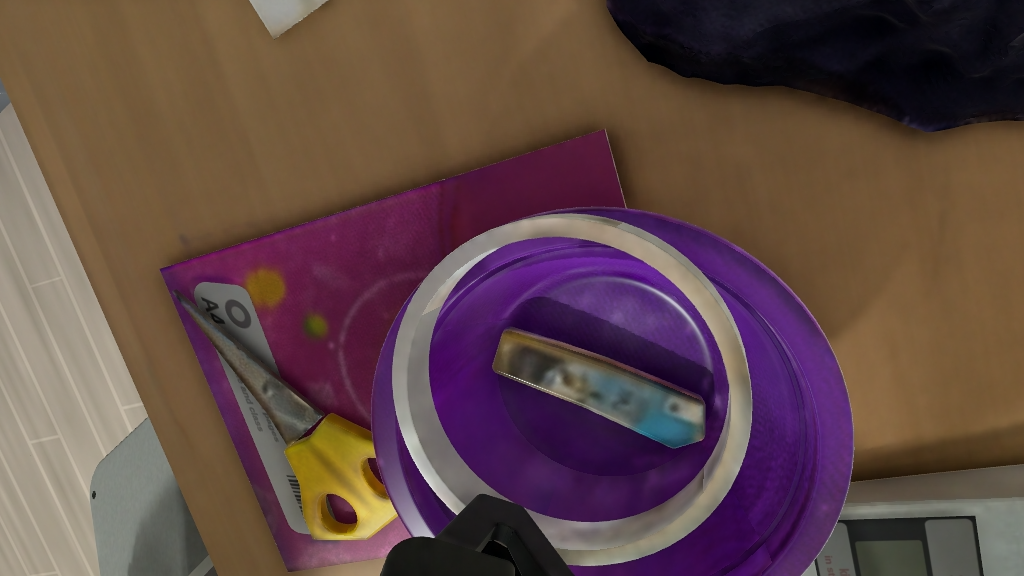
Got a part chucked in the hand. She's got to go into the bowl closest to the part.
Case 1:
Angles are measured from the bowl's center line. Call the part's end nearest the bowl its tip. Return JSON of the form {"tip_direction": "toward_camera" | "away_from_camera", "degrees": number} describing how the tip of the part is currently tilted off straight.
{"tip_direction": "away_from_camera", "degrees": 3}
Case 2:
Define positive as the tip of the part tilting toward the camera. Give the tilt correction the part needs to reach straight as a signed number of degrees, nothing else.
3
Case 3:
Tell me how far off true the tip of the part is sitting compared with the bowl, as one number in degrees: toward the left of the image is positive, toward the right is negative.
-7°
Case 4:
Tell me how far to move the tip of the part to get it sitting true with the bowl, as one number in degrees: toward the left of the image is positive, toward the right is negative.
7°
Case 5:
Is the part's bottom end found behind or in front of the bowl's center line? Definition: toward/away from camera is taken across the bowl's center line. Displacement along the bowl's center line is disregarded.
In front
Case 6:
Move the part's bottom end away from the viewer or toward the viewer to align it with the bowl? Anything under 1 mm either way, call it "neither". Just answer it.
Away
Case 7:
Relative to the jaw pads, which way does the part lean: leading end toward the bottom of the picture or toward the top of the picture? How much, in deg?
0°
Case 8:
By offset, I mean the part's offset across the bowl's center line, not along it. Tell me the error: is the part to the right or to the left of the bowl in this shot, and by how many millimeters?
To the left, 11.5 millimeters
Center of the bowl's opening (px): [594, 450]
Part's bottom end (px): [568, 382]
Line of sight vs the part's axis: 23°
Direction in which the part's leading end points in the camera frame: [0.30, -0.18, 0.94]
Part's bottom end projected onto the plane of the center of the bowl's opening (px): [576, 351]
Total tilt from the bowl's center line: 8°
